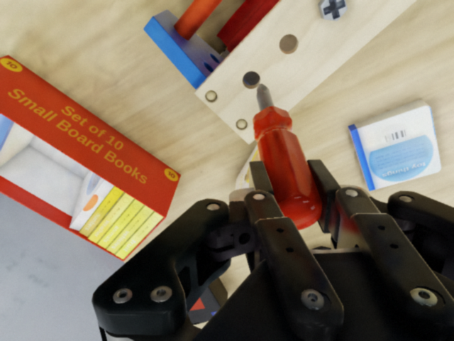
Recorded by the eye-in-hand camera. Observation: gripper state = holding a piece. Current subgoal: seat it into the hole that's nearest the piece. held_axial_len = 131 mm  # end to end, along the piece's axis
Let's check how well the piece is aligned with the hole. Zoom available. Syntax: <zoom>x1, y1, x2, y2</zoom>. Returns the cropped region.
<zoom>200, 30, 300, 130</zoom>
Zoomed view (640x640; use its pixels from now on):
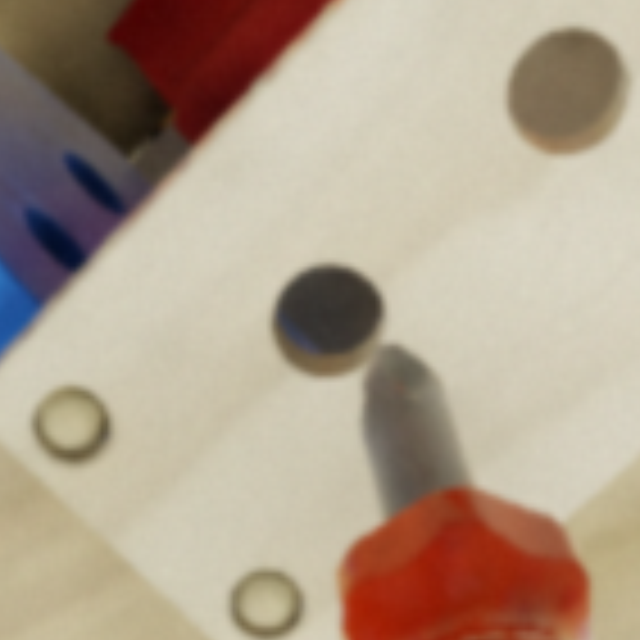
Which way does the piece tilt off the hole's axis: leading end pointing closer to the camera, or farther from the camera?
Closer
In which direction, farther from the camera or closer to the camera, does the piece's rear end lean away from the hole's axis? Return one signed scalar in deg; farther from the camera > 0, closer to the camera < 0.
9
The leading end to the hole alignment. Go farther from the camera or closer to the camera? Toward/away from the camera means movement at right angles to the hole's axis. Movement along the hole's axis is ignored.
Farther
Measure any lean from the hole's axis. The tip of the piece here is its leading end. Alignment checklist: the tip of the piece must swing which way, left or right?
right
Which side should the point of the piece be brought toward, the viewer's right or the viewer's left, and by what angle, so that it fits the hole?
The viewer's right, 6°
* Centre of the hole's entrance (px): (329, 322)
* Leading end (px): (388, 357)
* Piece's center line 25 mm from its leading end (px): (417, 460)
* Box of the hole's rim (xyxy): [273, 265, 385, 376]
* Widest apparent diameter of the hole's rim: 113 px
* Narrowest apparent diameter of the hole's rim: 109 px
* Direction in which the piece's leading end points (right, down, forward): [-0.04, -0.65, 0.76]
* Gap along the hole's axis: 30.0 mm
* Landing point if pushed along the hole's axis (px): (385, 286)
